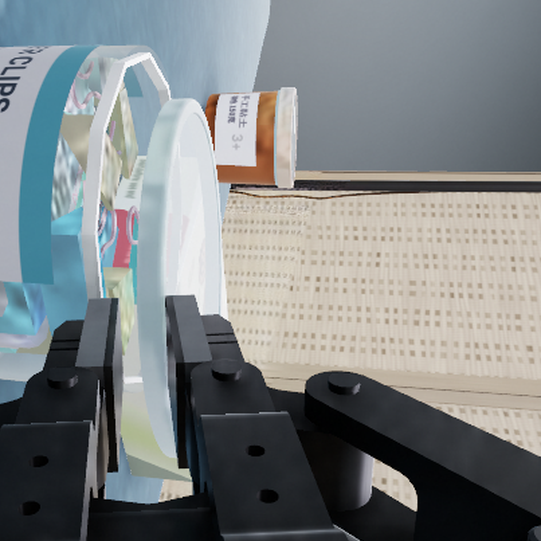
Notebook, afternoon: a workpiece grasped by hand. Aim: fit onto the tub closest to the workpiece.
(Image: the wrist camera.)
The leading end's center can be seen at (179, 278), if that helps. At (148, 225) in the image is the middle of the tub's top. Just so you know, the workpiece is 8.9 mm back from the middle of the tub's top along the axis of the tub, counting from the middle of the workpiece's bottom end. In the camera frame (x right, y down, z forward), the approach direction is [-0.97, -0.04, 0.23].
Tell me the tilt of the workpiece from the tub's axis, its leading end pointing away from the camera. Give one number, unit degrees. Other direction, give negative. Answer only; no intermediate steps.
-1
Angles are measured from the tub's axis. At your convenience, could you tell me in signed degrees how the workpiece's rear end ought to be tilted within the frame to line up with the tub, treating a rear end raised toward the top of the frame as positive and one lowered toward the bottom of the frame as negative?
-2°
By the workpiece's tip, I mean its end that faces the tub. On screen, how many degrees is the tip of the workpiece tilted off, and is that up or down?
2°, down
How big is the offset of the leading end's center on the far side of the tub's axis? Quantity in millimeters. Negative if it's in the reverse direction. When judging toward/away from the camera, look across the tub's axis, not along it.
3.8
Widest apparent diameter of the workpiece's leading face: 356 px
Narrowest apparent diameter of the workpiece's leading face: 69 px
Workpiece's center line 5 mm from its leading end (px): (196, 278)
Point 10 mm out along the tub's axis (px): (182, 226)
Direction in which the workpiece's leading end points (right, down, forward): [-0.98, 0.00, 0.21]
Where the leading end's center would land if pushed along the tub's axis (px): (150, 276)
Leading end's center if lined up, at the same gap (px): (178, 226)
